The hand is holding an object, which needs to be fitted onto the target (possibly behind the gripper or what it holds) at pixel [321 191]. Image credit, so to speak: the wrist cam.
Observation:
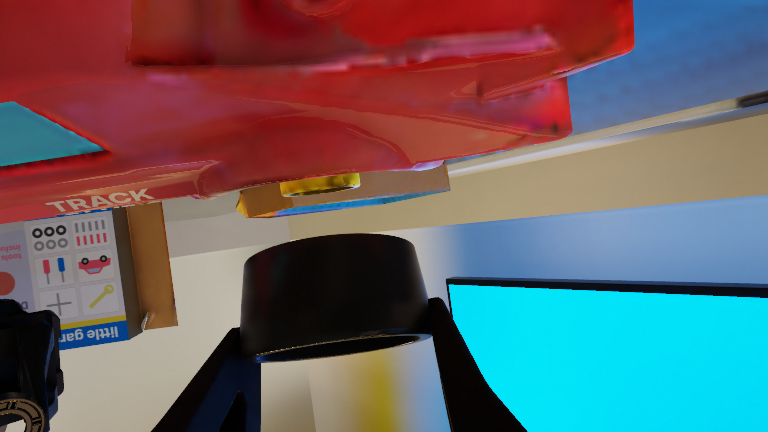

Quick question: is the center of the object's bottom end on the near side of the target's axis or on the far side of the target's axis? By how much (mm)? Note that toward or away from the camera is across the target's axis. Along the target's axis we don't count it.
Hard to tell from this view: probably between 1.0 mm to the far side and 17.0 mm to the far side. A closer look or another angle would help.

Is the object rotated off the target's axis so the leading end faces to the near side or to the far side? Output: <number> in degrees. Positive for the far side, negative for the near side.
18.5

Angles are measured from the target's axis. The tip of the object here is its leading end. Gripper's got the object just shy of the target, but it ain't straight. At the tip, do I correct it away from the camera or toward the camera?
Toward

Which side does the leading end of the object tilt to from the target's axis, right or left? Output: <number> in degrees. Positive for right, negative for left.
1.8

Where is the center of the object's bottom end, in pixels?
(331, 259)

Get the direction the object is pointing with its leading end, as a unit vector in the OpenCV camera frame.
[-0.13, -0.94, 0.32]

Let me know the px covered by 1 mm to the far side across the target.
0.3

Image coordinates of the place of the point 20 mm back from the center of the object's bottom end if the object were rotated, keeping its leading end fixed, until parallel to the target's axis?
(341, 335)

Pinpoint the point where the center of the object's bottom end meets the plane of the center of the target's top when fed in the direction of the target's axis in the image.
(322, 192)
